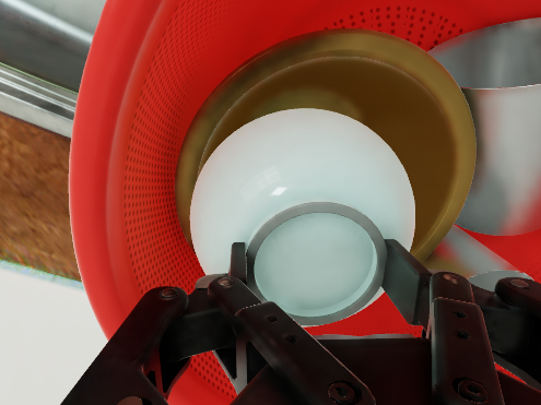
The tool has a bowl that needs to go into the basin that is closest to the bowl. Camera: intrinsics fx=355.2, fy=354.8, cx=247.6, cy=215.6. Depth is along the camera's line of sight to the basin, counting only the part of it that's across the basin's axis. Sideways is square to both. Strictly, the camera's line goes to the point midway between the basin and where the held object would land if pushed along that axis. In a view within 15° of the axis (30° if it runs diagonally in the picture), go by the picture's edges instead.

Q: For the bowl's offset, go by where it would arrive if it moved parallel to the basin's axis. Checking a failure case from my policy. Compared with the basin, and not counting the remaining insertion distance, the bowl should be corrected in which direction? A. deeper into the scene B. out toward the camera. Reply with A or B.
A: A
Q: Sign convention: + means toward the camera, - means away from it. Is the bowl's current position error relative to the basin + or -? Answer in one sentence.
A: The error is +.
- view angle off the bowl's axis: 26 deg
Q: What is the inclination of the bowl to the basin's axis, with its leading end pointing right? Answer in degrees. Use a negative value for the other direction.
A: 1
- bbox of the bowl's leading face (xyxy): [191, 108, 404, 304]
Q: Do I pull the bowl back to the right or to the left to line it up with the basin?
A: right
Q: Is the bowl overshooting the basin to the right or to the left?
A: left
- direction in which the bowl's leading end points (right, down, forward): [-0.01, -0.40, 0.92]
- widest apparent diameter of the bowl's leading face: 216 px
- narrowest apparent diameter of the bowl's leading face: 194 px
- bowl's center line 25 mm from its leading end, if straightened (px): (307, 242)
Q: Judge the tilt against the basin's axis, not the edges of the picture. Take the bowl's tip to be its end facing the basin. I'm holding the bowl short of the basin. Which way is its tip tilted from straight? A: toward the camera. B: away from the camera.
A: B
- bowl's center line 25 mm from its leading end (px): (304, 237)
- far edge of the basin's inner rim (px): (368, 285)
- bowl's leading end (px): (298, 218)
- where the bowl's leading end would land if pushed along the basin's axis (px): (290, 198)
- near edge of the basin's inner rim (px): (268, 73)
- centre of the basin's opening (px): (327, 198)
